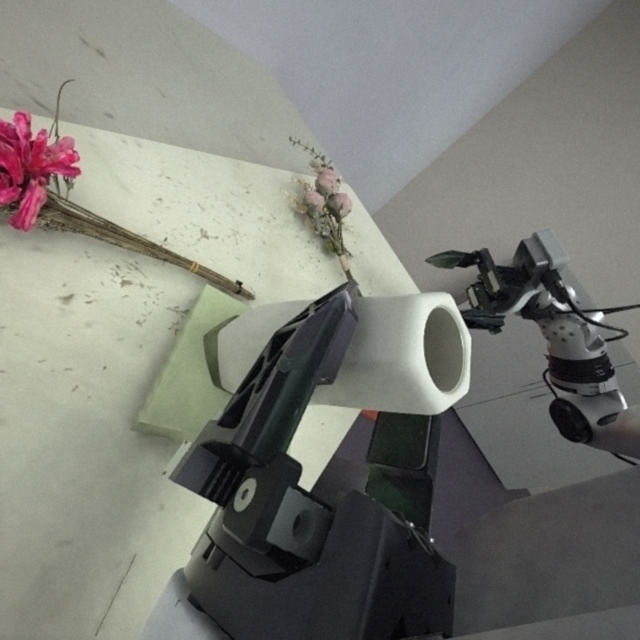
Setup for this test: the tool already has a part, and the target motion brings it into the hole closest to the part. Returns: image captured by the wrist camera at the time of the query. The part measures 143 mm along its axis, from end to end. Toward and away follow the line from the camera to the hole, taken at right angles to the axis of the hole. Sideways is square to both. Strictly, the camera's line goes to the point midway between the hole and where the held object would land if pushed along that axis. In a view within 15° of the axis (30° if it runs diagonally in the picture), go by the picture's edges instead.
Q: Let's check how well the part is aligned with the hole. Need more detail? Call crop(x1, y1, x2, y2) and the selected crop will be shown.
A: crop(160, 140, 510, 490)
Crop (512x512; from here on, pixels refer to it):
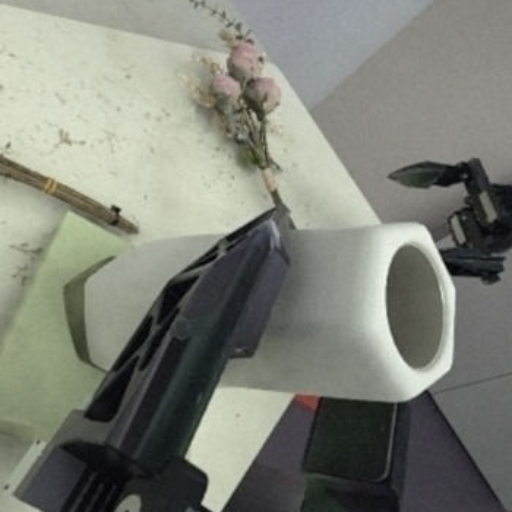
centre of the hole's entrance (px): (128, 315)
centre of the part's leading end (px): (150, 313)
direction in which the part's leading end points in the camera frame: [-0.62, 0.11, 0.77]
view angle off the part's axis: 27 degrees
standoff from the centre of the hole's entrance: 19.8 mm
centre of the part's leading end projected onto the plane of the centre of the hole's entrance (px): (131, 327)

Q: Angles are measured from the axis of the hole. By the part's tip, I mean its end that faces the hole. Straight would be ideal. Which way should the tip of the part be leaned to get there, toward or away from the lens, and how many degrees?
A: Toward the lens, 17°

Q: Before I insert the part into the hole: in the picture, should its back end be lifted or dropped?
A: Lifted
